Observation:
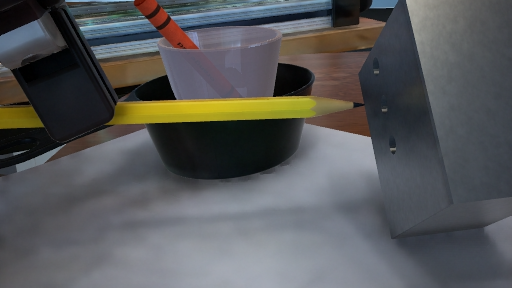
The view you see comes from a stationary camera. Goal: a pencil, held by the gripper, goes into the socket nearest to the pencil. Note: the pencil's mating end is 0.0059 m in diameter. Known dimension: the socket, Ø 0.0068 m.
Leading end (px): (364, 104)
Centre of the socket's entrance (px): (384, 104)
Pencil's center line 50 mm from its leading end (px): (221, 109)
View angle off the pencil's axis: 73.5°

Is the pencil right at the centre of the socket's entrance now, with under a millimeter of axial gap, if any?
No
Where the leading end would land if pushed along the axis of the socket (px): (382, 102)

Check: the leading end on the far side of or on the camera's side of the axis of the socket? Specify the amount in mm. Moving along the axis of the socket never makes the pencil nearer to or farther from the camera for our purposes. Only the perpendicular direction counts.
Far side, 1.6 mm

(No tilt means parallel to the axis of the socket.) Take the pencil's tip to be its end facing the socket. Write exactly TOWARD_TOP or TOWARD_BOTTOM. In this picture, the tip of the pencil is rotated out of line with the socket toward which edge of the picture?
TOWARD_BOTTOM

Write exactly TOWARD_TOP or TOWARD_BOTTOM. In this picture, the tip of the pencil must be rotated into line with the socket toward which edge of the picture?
TOWARD_TOP

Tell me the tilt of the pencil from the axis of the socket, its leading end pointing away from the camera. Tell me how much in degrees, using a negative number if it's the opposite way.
0.2
